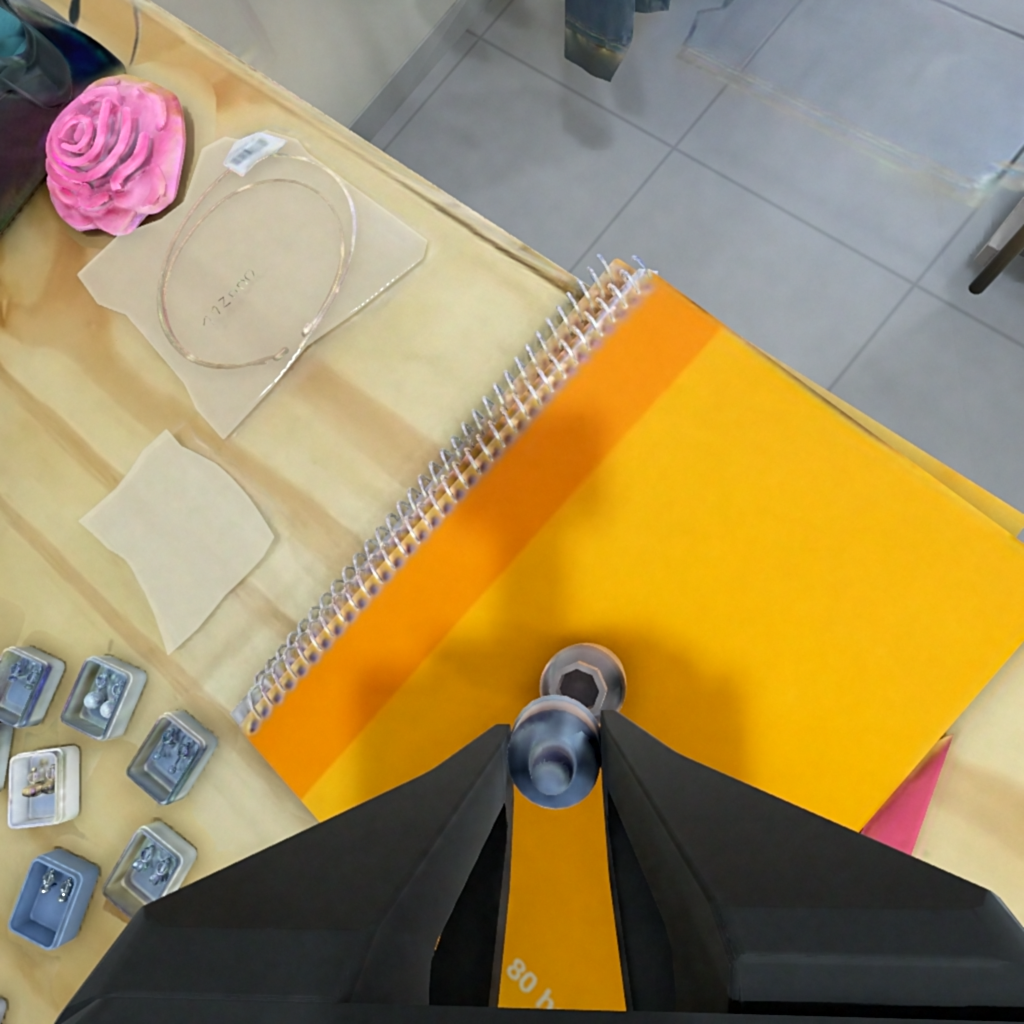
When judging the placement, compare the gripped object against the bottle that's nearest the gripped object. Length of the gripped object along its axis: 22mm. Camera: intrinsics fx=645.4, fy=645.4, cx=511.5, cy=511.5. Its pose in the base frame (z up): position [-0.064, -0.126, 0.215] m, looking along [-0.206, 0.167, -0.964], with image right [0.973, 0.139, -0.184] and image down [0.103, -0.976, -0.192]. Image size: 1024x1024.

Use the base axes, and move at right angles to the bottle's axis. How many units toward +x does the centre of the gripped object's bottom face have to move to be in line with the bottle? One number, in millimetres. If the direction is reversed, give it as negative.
0
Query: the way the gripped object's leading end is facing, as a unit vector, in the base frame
[-0.09, 0.05, -0.99]
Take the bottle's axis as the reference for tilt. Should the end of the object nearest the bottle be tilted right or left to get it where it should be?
right
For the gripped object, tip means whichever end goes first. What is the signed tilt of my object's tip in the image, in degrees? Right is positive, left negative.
-5°
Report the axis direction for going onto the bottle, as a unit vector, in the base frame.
[0.00, 0.00, -1.00]
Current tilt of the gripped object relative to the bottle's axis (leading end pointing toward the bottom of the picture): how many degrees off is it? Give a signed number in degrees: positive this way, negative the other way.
-4
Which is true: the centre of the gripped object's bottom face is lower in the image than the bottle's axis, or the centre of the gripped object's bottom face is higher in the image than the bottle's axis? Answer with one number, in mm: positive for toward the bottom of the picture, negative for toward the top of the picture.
7
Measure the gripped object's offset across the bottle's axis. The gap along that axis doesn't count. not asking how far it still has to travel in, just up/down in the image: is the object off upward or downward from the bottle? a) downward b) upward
a
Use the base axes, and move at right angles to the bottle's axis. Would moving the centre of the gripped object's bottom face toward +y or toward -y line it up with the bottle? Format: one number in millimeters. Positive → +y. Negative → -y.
7
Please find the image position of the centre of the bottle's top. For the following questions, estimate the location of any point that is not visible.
(577, 691)
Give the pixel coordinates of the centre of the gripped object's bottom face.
(557, 742)
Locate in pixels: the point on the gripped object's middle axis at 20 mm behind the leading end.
(552, 771)
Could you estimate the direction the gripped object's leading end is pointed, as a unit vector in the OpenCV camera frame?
[0.10, 0.13, 0.99]
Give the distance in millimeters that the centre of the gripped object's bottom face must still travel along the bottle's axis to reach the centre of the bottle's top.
Hard to tell from nearly end-on: probably 24 to 41 mm. A side view would settle it.
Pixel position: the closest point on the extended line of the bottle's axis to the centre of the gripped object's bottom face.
(563, 703)
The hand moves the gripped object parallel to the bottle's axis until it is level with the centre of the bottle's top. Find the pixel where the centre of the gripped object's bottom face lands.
(572, 722)
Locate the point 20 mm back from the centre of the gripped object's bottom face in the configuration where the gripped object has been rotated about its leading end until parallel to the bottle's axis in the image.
(541, 762)
